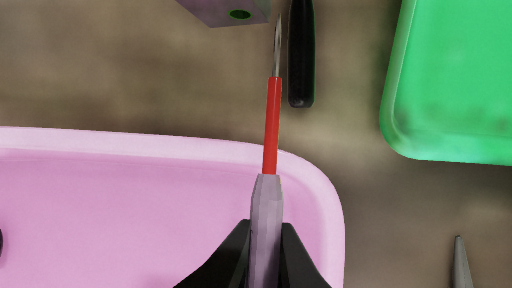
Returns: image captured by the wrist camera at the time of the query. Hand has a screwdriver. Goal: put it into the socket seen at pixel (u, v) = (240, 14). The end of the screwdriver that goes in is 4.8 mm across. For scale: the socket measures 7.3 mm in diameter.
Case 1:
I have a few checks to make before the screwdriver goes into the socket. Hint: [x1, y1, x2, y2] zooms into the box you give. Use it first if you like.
[210, 0, 360, 150]
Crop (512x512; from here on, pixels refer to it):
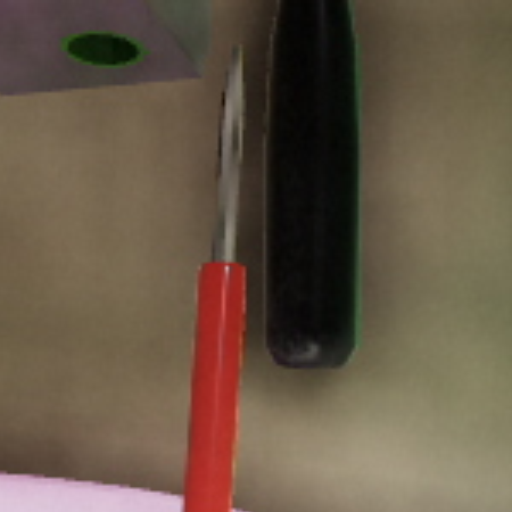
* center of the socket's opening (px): x=102, y=49
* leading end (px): x=236, y=48
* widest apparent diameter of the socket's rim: 72 px
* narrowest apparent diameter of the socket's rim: 30 px
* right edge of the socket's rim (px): x=139, y=52
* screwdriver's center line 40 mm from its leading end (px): x=210, y=449
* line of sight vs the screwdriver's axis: 66°

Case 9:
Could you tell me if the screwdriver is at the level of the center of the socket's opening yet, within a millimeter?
yes
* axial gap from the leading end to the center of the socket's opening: 0.0 mm
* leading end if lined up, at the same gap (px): x=102, y=50
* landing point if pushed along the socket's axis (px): x=236, y=47

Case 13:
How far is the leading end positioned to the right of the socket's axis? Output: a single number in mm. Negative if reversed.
+13.3

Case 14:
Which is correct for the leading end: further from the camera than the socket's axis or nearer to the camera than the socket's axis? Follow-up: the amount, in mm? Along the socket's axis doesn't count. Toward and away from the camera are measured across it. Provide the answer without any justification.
nearer, 2.5 mm

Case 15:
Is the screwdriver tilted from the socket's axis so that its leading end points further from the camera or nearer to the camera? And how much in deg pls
further, 1°

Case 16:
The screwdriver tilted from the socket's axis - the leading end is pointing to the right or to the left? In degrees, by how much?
right, 1°
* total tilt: 1°
